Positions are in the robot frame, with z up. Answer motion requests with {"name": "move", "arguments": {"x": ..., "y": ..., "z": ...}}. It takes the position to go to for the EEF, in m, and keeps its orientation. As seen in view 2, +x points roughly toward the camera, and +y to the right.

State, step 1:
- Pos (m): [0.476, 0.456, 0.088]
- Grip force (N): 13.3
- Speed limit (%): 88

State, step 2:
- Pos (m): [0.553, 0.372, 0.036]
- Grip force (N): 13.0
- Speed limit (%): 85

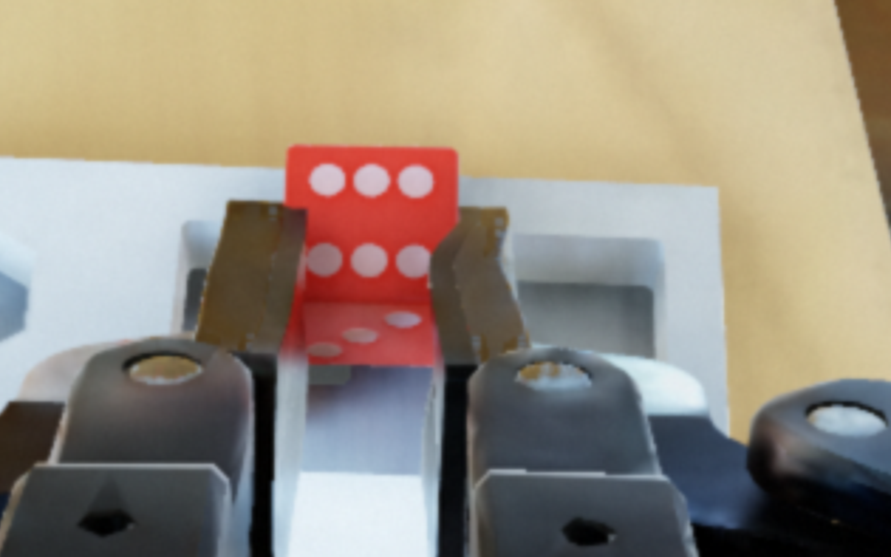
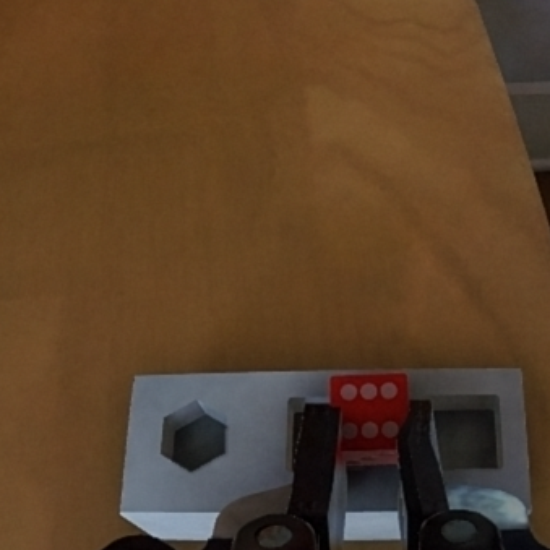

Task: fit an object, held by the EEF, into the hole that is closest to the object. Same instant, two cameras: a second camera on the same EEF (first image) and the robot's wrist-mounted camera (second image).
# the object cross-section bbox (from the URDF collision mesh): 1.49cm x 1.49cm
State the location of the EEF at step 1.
[0.476, 0.456, 0.088]
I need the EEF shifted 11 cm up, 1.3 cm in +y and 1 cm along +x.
{"name": "move", "arguments": {"x": 0.563, "y": 0.385, "z": 0.146}}
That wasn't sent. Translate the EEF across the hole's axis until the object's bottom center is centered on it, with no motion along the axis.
{"name": "move", "arguments": {"x": 0.552, "y": 0.362, "z": 0.036}}
